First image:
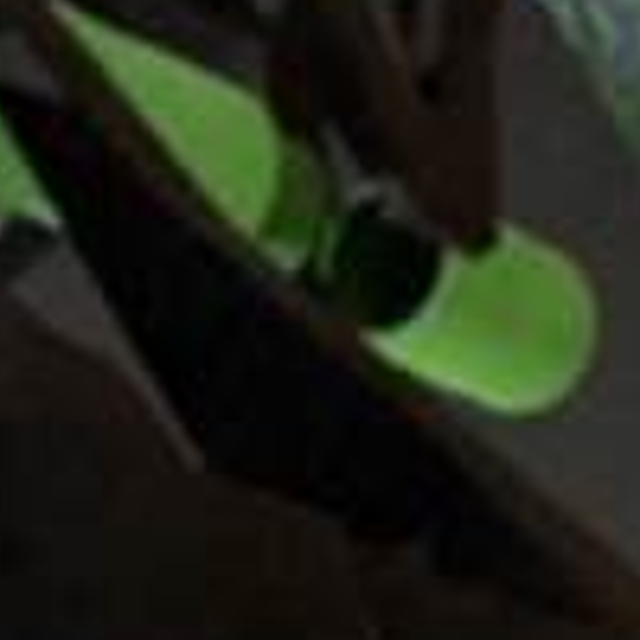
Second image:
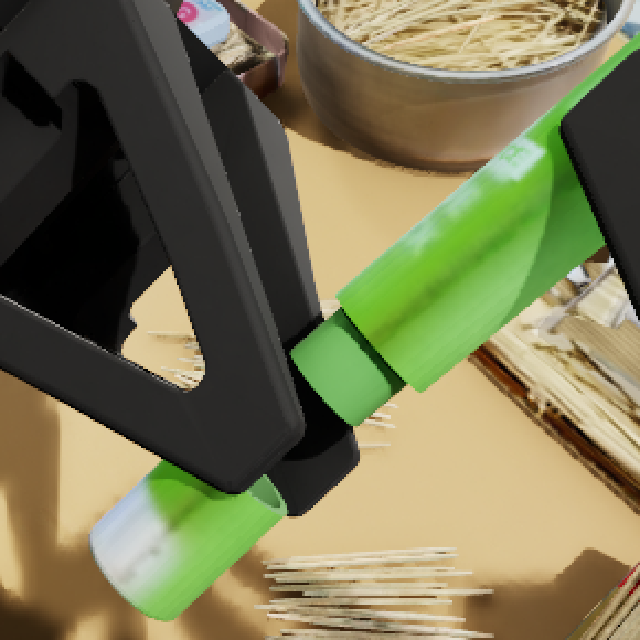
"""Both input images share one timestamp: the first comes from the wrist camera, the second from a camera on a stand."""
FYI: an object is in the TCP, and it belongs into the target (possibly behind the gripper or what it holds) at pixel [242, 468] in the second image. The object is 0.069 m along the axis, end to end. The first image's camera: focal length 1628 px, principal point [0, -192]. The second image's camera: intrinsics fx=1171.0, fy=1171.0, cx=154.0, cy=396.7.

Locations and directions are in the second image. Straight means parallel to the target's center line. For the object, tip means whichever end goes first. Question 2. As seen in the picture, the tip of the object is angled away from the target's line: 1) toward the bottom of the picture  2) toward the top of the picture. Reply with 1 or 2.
2

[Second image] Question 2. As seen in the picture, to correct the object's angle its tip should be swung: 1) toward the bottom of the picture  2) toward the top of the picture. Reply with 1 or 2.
1

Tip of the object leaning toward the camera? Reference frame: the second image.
No

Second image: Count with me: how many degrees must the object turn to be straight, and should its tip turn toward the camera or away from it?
2 degrees, toward the camera.

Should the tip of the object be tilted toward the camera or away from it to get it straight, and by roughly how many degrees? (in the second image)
Toward the camera, 2°
